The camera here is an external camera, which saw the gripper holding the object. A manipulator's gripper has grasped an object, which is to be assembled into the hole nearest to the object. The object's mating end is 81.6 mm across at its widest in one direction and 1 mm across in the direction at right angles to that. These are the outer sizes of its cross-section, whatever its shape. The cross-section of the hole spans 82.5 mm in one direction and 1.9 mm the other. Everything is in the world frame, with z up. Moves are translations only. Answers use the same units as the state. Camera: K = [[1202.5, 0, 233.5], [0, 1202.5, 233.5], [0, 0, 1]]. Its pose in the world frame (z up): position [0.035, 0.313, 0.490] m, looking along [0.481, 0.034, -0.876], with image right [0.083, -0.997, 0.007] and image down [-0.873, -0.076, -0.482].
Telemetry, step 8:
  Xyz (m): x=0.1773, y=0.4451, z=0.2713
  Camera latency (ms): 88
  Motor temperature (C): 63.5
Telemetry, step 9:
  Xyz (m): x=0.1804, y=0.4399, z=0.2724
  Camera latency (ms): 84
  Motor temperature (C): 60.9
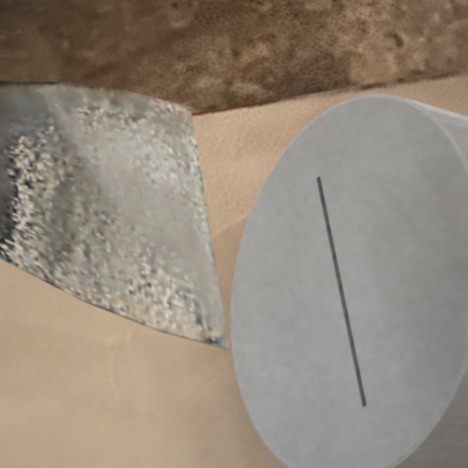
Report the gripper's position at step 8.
x=0.1773, y=0.4451, z=0.2713
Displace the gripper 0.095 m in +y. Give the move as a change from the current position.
x=0.0000, y=0.0950, z=0.0000
